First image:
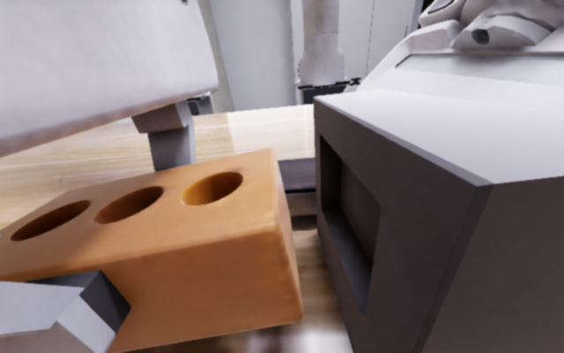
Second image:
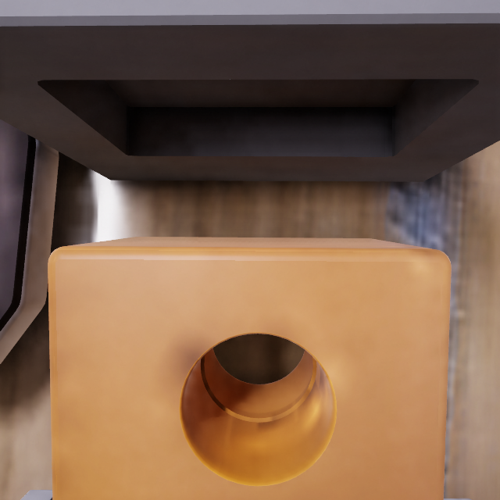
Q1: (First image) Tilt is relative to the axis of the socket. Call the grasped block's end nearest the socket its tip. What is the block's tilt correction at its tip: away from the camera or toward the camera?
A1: The tip needs 3.4° away from the camera.
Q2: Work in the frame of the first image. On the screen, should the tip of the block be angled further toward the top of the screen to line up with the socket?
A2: No
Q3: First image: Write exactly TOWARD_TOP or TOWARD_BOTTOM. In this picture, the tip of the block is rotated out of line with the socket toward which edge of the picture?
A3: TOWARD_TOP
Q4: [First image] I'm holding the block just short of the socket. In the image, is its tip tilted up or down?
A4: Up
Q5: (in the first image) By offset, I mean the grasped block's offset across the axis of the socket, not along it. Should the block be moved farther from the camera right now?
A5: No
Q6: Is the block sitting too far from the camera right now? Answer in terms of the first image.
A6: Yes
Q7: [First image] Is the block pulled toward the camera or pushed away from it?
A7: pushed
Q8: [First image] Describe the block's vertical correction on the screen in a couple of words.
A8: Move it up
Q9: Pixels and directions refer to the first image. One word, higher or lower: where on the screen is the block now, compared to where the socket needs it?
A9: lower
